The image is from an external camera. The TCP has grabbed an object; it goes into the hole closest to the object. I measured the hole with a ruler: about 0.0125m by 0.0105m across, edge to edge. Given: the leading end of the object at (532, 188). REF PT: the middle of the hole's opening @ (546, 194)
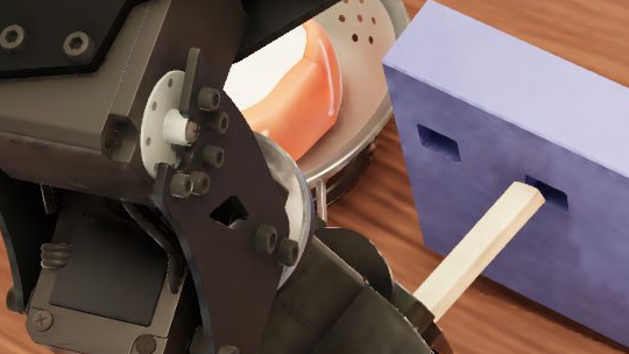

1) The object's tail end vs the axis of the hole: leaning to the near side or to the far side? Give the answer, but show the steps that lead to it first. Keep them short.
If it were straight, the object would be seen about 65° from end-on
It's seen about 76° from end-on
Its tail end leans 76 - 65 = 11° to the far side, so its leading end points to the near side
Answer: far side
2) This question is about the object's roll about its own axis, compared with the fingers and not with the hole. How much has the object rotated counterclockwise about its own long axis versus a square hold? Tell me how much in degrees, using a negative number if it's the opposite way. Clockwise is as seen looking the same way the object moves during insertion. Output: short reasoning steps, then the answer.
Across its leading end, its midline runs from (522, 182) to (542, 195)
Square in the fingers, that would run from (521, 180) to (543, 196)
So it's rolled about 15° counterclockwise
Answer: 15
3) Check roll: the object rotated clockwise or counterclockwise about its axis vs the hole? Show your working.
Across its leading end, its midline runs from (522, 182) to (542, 195)
Matched to the hole, that would run from (521, 180) to (543, 196)
So it's rolled about 14° counterclockwise
Answer: counterclockwise
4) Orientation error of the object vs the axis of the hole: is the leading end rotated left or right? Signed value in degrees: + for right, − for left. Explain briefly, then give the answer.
Leading end at (532, 188)
30 mm back along its center line: (453, 276)
If it were straight, that would be at (468, 279)
The difference has a component of 13.7 px left
At about 4.07 px/mm, that's 13.7 / 4.07 = 3.4 mm
Its tail end leans asin(3.4 / 30) = 7° that way, so its leading end points right
Answer: 7
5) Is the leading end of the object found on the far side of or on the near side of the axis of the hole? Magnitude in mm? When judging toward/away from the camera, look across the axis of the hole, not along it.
near side, 2.6 mm
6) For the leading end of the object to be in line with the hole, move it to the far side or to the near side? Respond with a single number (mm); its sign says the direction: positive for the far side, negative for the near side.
2.6
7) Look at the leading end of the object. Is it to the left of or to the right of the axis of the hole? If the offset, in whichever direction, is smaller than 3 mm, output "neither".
left
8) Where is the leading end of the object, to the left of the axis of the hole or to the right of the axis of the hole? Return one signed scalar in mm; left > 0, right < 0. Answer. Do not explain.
3.8
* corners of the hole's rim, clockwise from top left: (524, 173), (566, 193), (569, 216), (527, 196)
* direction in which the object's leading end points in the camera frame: [0.66, -0.73, 0.20]
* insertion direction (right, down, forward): [0.54, -0.75, 0.39]
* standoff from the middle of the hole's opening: 2.1 mm
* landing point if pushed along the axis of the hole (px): (537, 182)
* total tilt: 13 degrees
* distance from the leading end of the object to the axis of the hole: 4.6 mm
